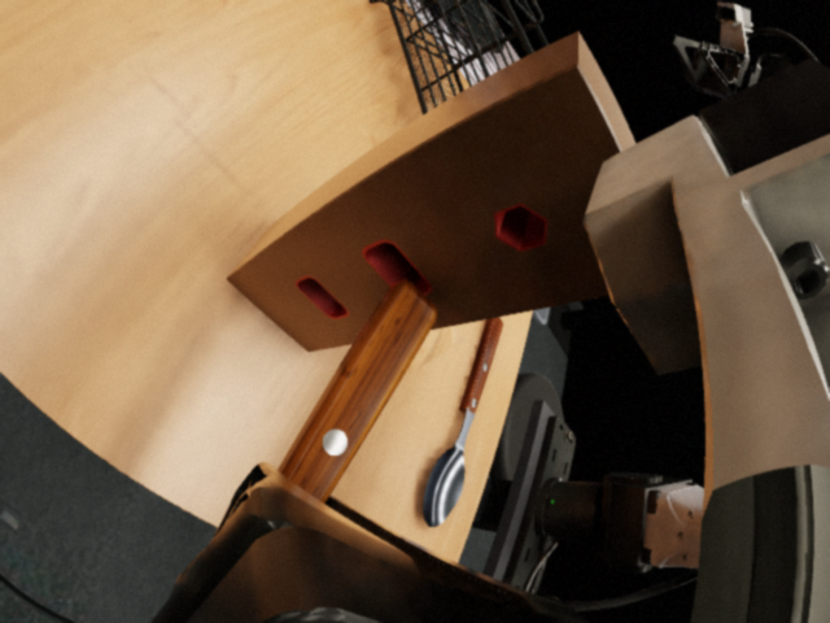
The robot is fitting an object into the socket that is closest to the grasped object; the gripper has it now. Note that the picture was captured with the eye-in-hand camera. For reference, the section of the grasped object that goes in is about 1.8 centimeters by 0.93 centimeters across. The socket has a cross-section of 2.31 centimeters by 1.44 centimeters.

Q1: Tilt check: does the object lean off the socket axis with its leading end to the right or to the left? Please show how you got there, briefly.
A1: Leading end at [419, 293]
50 mm back along its center line: [339, 424]
If it were straight, that would be at [353, 428]
The difference has a component of 13.7 px to the left
At about 3.66 px/mm, that's 13.7 / 3.66 = 3.7 mm
Its back end leans asin(3.7 / 50) = 4° that way, so its leading end points to the right
Final answer: Right
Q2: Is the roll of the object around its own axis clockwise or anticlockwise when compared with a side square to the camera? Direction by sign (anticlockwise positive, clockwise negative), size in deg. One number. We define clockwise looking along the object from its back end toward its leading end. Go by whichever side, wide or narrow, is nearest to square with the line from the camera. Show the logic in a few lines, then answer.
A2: Across its leading end, its midline runs from [402, 277] to [435, 308]
Square to the camera, that would run from [398, 281] to [439, 305]
So it's rolled about 21° clockwise
Final answer: -21
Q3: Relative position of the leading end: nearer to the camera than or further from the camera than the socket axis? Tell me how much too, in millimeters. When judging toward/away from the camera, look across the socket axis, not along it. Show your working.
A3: Leading end at [419, 293], socket at [396, 271]
Gap along the axis ≈ 2.5 mm
Pushed straight in, it lands at [421, 288]
Its miss has a component of 3.5 px further from the camera
Scale that way ≈ 1.85 px/mm
Offset = 3.5 / 1.85 = 1.9 mm
Final answer: Further, 1.9 mm
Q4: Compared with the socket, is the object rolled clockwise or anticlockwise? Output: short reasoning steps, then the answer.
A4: Across its leading end, its midline runs from [402, 277] to [435, 308]
Matched to the socket, that would run from [404, 277] to [432, 308]
So it's rolled about 10° anticlockwise
Final answer: Anticlockwise
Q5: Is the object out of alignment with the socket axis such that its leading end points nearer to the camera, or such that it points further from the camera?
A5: Nearer
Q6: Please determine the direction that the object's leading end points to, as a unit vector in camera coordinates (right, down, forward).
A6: [0.45, -0.75, 0.49]
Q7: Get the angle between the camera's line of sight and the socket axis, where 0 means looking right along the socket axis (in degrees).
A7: 52 degrees
